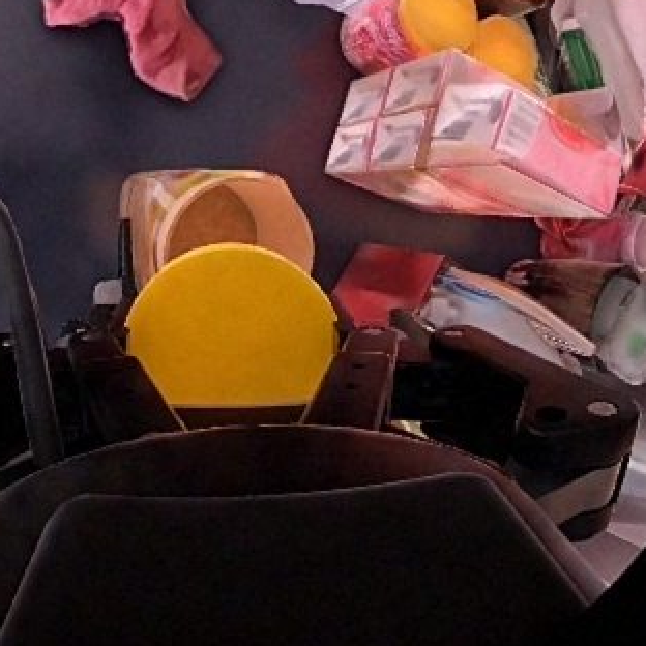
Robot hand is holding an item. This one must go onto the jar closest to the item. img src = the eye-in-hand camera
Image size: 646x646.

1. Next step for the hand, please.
Tilt the item's back end 16 degrees to the right, pivoting on its leading end. Move the item 13 mm to the right and 22 mm toward the top of the picture. Then push it straight on.
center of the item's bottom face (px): [230, 342]
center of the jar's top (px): [242, 255]
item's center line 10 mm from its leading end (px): [231, 351]
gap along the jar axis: 29 mm
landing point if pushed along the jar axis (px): [204, 319]
